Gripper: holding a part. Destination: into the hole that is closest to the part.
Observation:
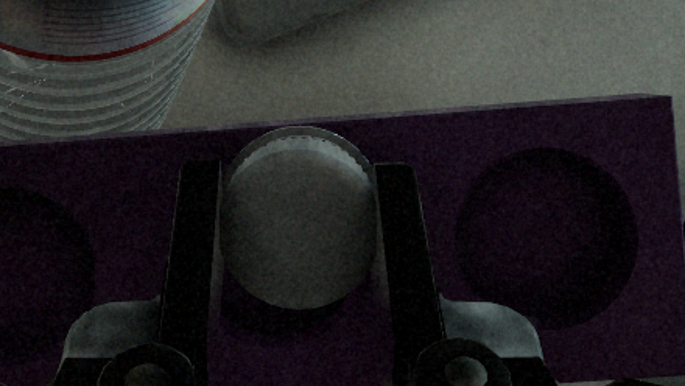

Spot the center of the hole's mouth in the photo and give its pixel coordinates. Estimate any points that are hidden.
(273, 257)

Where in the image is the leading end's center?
(300, 205)

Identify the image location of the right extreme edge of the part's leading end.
(381, 205)

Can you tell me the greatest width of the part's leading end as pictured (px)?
162 px

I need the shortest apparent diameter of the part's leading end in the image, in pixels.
157 px

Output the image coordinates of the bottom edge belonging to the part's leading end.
(300, 284)

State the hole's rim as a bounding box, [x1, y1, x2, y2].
[184, 167, 364, 348]

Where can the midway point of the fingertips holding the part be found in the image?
(298, 207)

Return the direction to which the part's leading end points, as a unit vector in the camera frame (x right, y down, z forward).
[0.04, -0.10, 0.99]

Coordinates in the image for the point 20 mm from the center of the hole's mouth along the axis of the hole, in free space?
(268, 280)

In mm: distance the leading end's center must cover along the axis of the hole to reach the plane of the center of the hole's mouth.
Hard to tell when looking along the axis: about 10 to 31 mm. A side view would settle it.

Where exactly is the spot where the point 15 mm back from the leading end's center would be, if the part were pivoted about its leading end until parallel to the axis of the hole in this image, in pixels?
(299, 218)

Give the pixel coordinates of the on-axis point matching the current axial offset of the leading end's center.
(270, 274)

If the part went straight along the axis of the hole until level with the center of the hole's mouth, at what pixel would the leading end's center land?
(302, 194)

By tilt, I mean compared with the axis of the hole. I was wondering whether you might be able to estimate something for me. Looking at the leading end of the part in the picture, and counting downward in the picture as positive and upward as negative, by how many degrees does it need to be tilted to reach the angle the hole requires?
+6.5°

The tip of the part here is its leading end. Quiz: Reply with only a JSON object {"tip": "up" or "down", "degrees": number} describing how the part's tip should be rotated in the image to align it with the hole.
{"tip": "down", "degrees": 6.5}

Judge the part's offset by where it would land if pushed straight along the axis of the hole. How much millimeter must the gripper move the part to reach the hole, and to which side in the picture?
5.2 mm to the left

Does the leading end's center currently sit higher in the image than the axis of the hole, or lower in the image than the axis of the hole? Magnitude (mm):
higher, 11.7 mm

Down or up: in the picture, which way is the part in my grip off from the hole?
up
